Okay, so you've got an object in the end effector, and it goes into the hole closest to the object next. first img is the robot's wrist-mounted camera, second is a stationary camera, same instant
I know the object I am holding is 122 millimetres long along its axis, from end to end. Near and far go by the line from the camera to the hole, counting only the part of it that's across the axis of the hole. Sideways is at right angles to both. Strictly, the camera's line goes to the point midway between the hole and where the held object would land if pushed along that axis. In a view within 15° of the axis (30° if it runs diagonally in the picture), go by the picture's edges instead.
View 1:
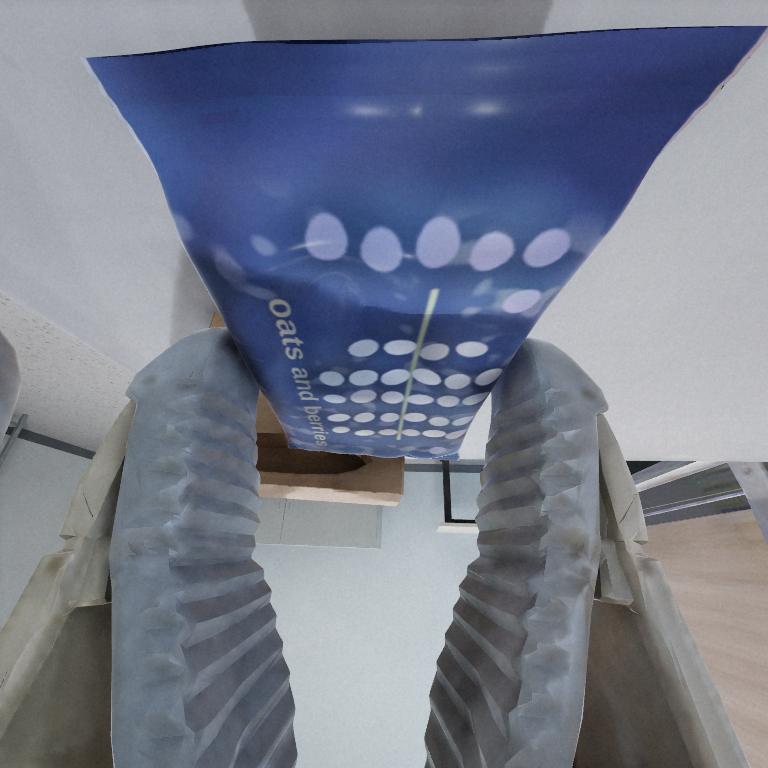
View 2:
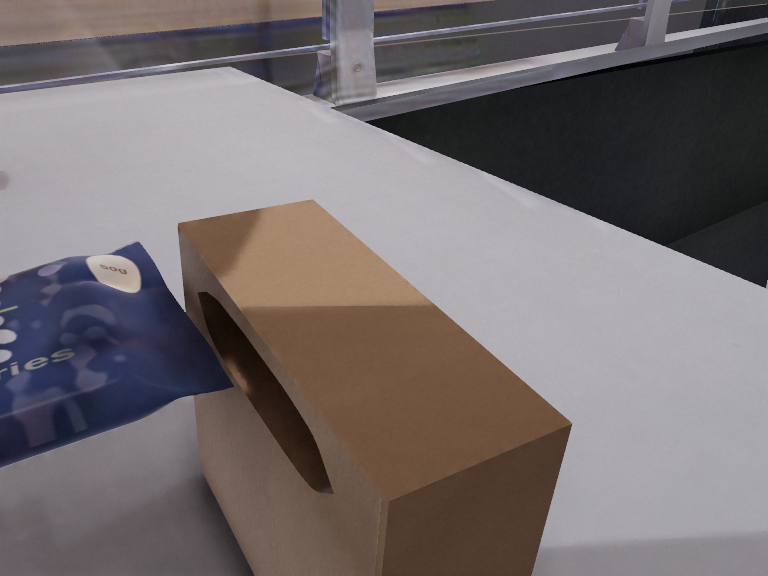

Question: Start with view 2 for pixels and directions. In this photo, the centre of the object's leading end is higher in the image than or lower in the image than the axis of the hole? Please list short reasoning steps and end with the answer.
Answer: Leading end at [182, 302], hole at [254, 378]
Gap along the axis ≈ 3.7 mm
Pushed straight in, it lands at [197, 299]
Its miss has a component of 90.0 px toward the top of the picture
Scale that way ≈ 4.64 px/mm
Offset = 90.0 / 4.64 = 19.4 mm
Answer: higher
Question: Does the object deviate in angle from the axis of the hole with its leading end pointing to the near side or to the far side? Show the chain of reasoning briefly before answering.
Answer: If it were straight, the object would be seen about 78° from end-on
It's seen about 80° from end-on
Its back end leans 80 - 78 = 2° to the far side, so its leading end points to the near side
Answer: near side
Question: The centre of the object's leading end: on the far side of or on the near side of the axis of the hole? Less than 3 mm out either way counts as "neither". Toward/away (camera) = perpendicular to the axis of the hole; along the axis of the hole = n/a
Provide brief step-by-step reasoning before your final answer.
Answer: View 2: leading end at [182, 302], hole at [254, 378]
View 1: leading end at [373, 454], hole at [288, 453]
Let g be the gap along the axis, d the offset away from view 2's camera, and s the offset downward in view 2
s ≈ -19.4 mm
In view 2 it looks 11.1 mm out along the axis: 0.96 g + 0.28 d + 0.02 s = 11.1
In view 1 it looks 25.1 mm across the axis (right is positive): 0.99 d + 0.15 s = 25.1
Solving: g = 3.7 mm, d = 28.3 mm
Answer: far side
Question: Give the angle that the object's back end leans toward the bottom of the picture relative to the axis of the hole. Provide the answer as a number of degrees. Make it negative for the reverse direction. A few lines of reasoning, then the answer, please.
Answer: Leading end at [182, 302]
30 mm back along its center line: [43, 343]
If it were straight, that would be at [41, 335]
The difference has a component of 8.5 px toward the bottom of the picture
At about 4.72 px/mm, that's 8.5 / 4.72 = 1.8 mm
Its back end leans asin(1.8 / 30) = 3° that way, so its leading end points toward the top of the picture
Answer: 3
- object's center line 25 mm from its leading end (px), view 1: [375, 429]
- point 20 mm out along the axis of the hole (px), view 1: [276, 437]
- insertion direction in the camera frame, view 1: [-0.05, 0.45, 0.89]
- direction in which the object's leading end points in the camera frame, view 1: [-0.04, 0.51, 0.86]
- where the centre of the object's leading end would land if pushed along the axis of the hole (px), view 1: [373, 456]
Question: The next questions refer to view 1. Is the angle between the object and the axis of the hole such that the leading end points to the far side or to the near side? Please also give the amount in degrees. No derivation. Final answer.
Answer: 4° to the near side
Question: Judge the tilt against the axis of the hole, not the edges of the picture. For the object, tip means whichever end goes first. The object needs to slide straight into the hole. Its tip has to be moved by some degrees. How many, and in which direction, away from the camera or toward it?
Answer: 4 degrees, away from the camera.
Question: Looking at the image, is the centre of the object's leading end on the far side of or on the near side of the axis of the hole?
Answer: near side
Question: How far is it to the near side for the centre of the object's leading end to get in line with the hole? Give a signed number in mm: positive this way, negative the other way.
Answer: -14.0
